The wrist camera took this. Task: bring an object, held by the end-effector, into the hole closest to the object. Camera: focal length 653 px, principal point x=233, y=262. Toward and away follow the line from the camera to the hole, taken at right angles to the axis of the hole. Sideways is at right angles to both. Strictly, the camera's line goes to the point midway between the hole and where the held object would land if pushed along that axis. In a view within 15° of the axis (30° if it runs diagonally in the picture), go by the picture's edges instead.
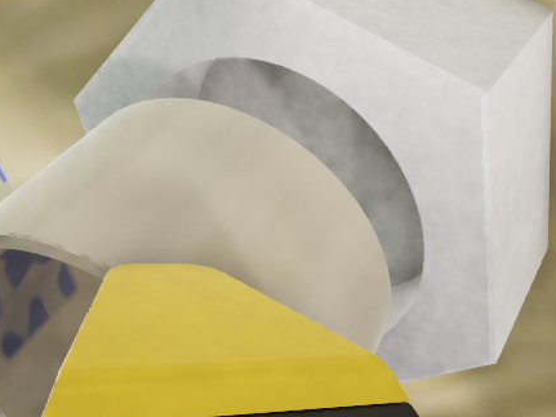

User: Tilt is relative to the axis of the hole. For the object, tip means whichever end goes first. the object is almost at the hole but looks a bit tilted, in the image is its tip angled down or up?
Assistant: its tip is angled up.

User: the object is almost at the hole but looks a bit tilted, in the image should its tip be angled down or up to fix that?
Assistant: its tip should be angled down.
